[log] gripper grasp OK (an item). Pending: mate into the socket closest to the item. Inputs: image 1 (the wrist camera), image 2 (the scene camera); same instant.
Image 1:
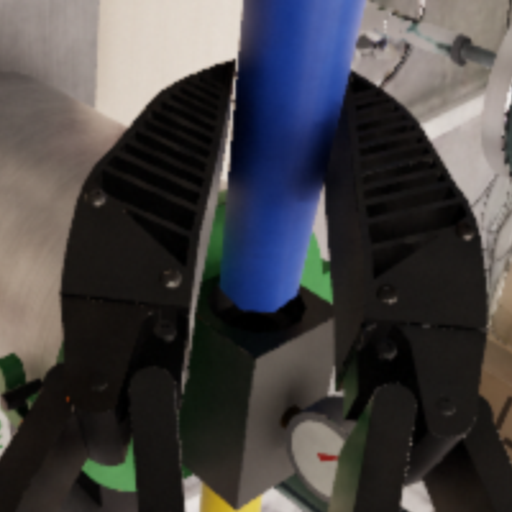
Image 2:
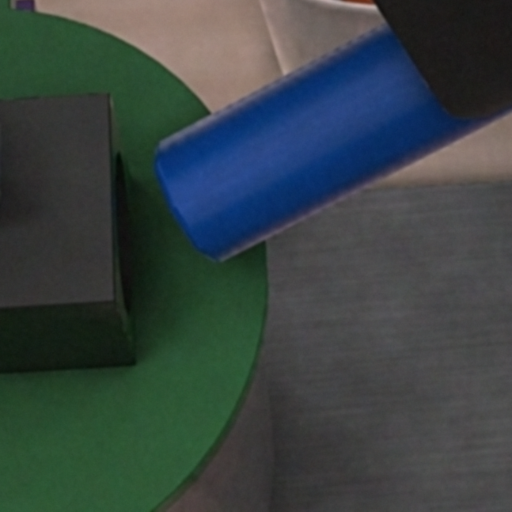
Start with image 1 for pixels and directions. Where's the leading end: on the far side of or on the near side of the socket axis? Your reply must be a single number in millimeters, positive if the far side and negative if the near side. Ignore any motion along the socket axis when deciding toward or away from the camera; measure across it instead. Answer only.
-4.5

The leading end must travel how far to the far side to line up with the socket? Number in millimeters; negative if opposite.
+4.5

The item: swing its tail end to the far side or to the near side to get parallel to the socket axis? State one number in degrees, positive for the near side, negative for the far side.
-25.2

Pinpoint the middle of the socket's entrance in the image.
(256, 303)

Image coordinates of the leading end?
(258, 280)

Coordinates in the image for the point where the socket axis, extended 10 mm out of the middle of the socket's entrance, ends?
(260, 275)

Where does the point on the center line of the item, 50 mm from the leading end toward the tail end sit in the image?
(276, 166)

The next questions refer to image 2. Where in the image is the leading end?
(182, 205)

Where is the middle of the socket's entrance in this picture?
(123, 233)

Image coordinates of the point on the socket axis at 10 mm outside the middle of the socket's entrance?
(179, 229)

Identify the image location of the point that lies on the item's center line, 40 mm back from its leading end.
(383, 100)

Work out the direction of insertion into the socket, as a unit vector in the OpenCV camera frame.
[-1.00, 0.07, 0.04]

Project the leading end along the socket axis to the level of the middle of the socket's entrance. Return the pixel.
(120, 209)

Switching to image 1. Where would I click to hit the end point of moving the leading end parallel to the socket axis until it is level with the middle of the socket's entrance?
(254, 311)
